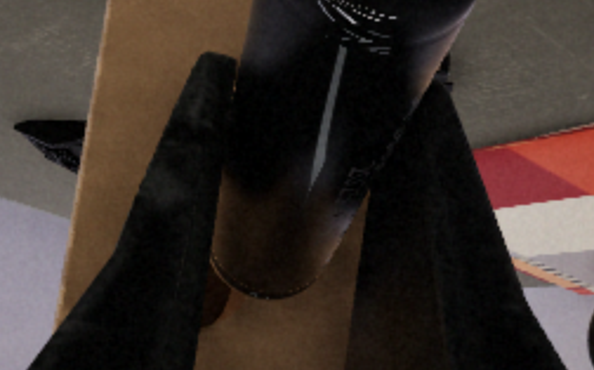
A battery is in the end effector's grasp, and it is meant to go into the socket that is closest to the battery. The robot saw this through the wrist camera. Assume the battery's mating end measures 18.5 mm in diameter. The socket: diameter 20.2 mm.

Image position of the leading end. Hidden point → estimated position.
x=266, y=244
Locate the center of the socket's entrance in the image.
x=192, y=260
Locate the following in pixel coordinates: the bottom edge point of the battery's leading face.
x=269, y=303
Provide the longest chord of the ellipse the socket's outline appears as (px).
134 px
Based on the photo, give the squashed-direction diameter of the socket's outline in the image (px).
128 px
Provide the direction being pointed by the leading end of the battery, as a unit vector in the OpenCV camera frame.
[-0.09, 0.47, 0.88]
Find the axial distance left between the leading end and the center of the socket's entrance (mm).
5 mm
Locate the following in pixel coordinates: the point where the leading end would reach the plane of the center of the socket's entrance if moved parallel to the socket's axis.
x=258, y=250
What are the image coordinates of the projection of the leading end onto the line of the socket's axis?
x=198, y=254
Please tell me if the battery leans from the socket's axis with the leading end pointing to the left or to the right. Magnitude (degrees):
Right, 8°
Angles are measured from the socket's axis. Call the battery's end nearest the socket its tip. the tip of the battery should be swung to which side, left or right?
left
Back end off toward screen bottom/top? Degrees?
Toward screen top, 10°
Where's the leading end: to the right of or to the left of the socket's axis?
Right
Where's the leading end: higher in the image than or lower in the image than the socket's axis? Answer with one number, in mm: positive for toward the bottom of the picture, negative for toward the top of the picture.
-2
